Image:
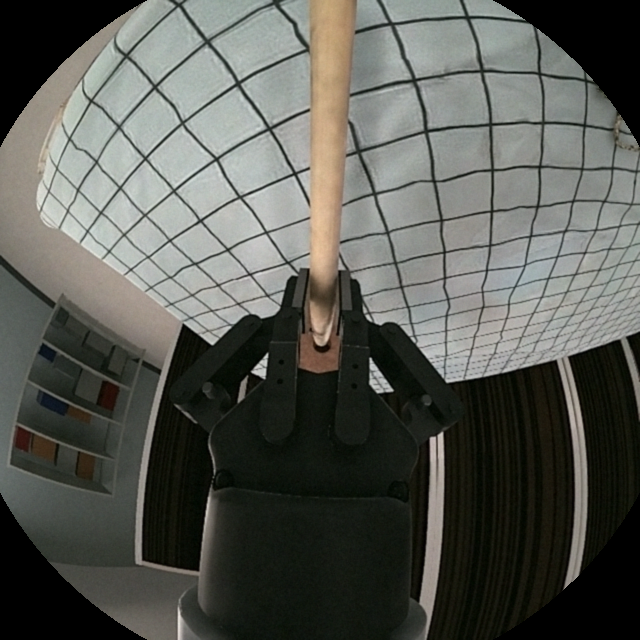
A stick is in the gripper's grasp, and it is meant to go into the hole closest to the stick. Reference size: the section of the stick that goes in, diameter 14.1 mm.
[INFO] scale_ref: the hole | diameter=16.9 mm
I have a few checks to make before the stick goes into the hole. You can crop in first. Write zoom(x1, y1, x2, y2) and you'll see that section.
zoom(270, 300, 370, 400)
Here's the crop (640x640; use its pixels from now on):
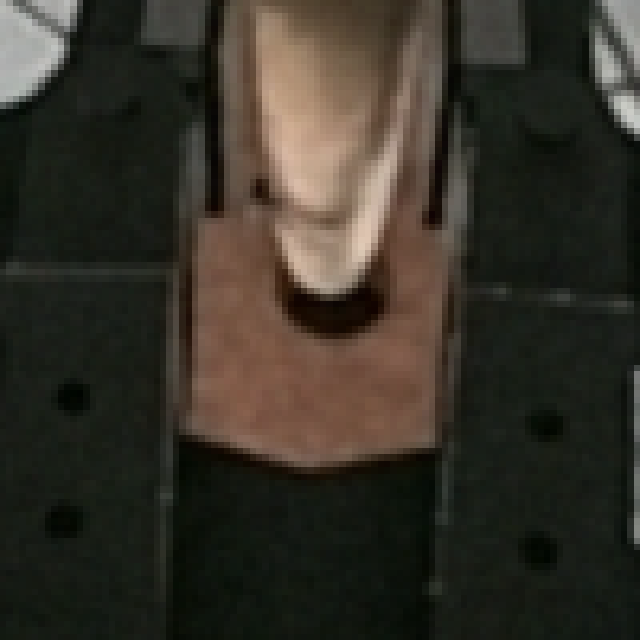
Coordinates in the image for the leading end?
(328, 261)
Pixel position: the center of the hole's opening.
(333, 284)
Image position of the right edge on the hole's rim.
(393, 283)
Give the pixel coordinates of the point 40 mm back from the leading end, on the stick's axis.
(335, 75)
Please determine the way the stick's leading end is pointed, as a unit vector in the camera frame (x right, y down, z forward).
[-0.02, 0.59, 0.80]
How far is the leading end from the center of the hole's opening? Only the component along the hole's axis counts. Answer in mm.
11.5 mm
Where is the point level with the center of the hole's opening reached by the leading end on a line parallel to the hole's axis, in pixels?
(329, 298)
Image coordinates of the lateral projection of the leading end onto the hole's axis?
(333, 246)
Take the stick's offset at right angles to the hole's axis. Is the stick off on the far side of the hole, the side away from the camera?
No
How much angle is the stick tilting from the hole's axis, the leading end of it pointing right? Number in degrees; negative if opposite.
-2
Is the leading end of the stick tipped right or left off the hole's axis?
left
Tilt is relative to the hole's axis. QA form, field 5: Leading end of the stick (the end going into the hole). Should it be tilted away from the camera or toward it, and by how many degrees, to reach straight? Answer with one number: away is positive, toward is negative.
4°
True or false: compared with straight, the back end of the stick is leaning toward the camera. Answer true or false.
false
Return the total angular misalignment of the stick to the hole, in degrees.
4°
